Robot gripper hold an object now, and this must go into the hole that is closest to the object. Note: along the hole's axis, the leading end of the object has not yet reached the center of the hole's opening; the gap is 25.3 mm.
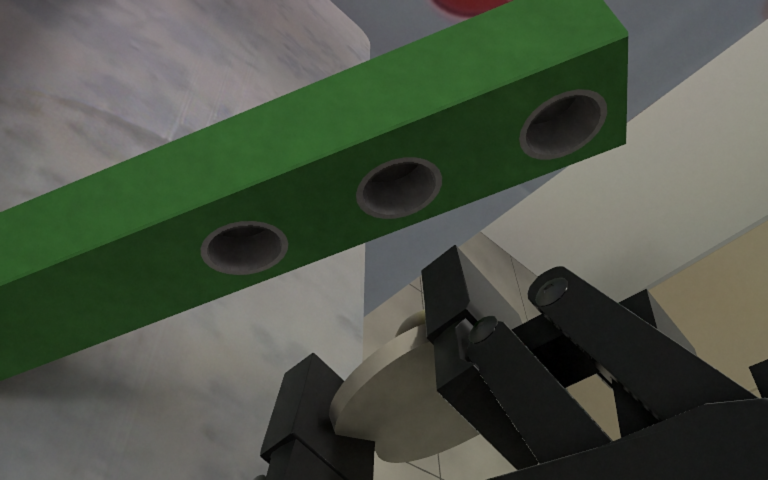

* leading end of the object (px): (420, 320)
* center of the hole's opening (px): (399, 189)
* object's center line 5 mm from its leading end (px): (430, 342)
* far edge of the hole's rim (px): (406, 212)
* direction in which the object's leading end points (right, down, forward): [-0.36, -0.72, 0.59]
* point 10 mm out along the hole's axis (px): (411, 227)
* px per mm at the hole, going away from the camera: 3.3
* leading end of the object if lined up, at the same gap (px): (433, 293)
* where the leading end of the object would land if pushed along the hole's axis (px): (389, 217)

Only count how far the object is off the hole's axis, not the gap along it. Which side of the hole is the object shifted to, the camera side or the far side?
The far side, 7.6 mm.

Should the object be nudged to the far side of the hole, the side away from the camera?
No

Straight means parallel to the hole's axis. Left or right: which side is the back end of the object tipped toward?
Right

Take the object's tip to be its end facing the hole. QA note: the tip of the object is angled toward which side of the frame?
Left
